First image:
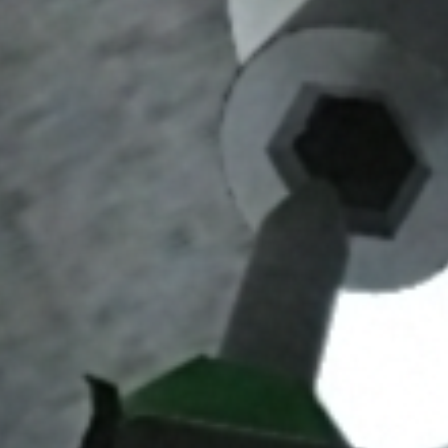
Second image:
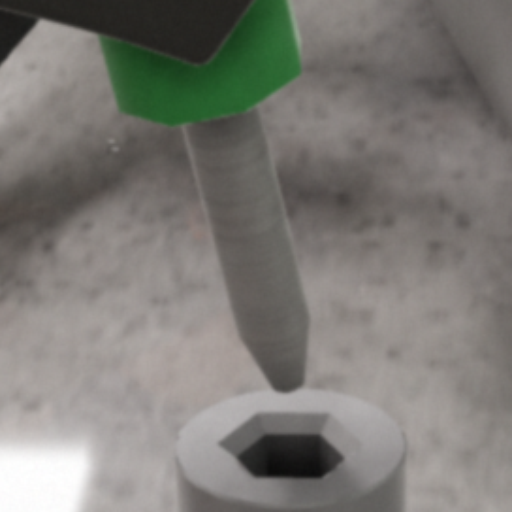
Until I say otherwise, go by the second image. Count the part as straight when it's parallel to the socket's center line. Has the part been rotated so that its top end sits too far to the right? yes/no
no

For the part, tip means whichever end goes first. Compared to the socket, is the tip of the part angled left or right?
Right.

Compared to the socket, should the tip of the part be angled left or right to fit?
Left.

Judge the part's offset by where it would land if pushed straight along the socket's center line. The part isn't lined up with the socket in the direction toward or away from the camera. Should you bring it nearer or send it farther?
Nearer

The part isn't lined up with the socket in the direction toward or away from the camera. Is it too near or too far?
Too far

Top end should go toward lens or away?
away

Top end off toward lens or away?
toward
